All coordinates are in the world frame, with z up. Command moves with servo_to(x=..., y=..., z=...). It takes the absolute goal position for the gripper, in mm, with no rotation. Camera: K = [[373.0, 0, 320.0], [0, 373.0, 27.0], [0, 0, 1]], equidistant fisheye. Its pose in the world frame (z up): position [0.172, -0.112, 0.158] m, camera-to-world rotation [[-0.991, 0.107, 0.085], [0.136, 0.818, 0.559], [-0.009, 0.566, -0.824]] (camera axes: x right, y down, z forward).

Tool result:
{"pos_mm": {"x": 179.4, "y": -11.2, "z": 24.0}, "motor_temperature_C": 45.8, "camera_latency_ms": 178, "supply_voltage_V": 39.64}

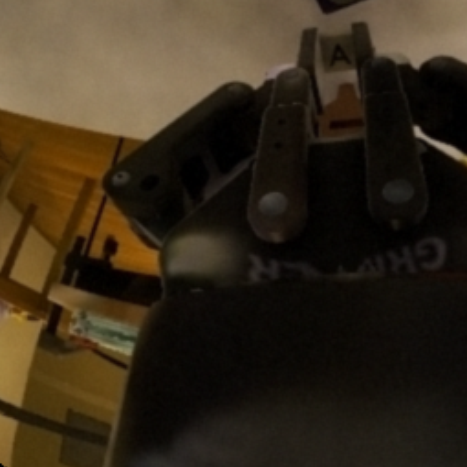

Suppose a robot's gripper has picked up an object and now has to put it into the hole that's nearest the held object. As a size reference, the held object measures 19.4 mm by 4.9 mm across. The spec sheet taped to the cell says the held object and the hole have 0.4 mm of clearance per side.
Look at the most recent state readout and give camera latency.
178 ms
